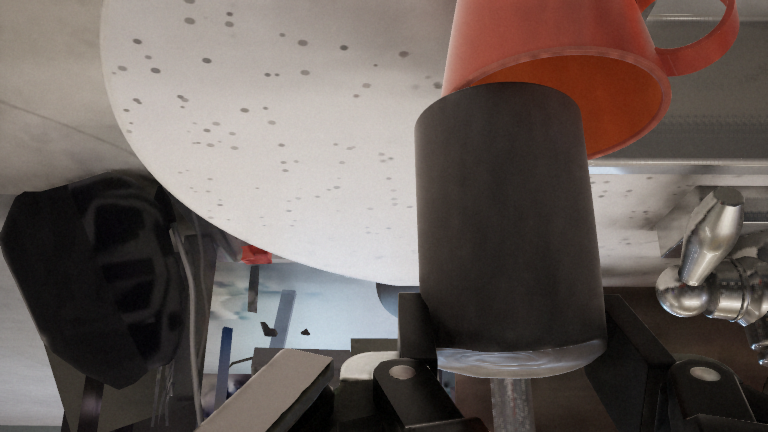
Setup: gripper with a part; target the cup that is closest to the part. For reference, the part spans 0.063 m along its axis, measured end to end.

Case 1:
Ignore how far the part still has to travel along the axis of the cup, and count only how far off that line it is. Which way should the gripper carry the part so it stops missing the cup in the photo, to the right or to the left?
It should carry it to the right.
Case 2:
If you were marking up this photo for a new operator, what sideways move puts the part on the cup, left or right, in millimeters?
Right, 14.1 mm
